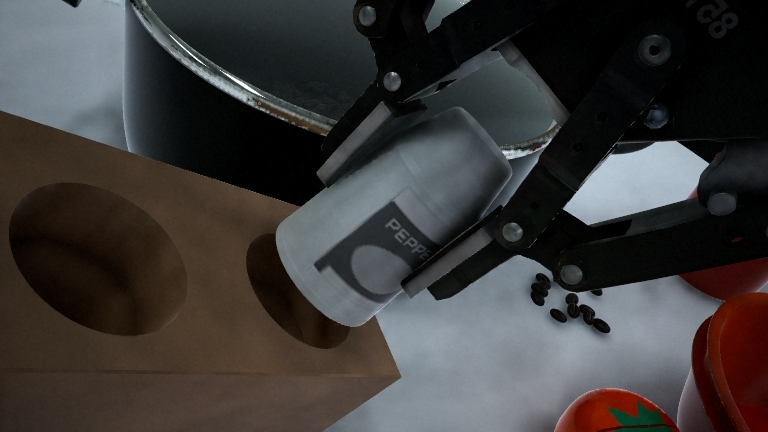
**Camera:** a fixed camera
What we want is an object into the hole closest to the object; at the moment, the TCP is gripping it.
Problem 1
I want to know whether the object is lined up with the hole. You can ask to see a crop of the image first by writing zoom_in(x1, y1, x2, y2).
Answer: zoom_in(180, 10, 550, 380)
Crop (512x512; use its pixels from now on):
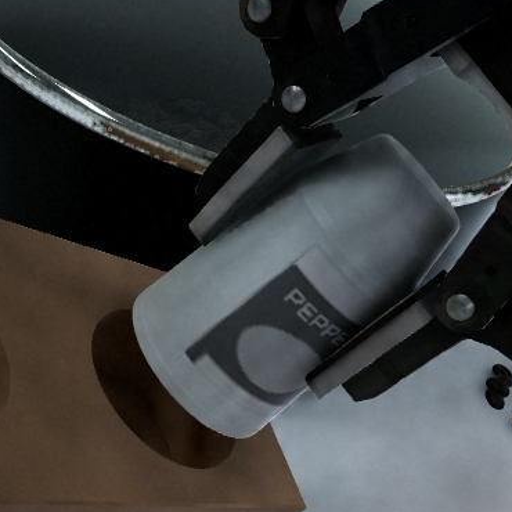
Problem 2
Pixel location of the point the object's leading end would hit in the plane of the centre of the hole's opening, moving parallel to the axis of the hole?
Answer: (173,383)
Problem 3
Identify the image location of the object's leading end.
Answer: (199,362)
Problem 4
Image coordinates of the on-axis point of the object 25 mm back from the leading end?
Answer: (273,301)
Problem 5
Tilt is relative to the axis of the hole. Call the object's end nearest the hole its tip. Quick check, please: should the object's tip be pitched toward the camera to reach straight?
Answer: No
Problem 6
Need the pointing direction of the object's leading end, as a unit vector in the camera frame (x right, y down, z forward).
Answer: [-0.73, 0.61, 0.31]
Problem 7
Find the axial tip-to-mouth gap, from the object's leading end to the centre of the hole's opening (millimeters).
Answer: 9.6
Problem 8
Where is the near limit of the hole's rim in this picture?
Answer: (123,422)
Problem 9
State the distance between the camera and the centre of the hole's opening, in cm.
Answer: 21.3 cm
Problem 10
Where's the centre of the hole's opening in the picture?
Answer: (167,385)
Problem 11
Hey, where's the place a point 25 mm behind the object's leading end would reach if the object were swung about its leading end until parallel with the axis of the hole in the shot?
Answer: (270,303)
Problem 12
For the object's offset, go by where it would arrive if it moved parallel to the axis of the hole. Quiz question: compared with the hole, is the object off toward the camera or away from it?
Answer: Away from it
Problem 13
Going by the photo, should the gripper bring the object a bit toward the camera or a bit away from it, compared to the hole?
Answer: A bit toward the camera, 2.6 mm.
